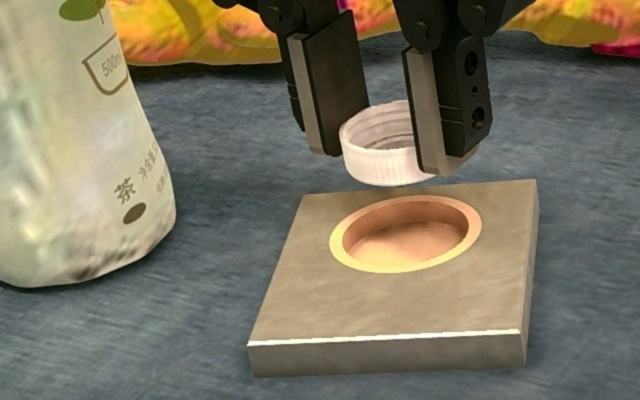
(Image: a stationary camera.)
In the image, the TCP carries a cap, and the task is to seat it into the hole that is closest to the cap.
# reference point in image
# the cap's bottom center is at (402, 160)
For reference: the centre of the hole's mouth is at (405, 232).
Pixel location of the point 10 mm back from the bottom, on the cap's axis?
(397, 129)

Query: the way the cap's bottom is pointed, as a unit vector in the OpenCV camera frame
[0.16, 0.87, 0.46]

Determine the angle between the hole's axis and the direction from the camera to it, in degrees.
60.9°

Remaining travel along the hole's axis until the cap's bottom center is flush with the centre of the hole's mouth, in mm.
18 mm

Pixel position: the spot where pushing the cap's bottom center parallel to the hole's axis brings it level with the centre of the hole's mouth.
(411, 216)

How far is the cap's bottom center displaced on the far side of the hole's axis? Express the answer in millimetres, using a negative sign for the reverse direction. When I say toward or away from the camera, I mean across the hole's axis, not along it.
9

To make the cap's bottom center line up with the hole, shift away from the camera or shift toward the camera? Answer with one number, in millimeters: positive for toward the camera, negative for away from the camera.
9
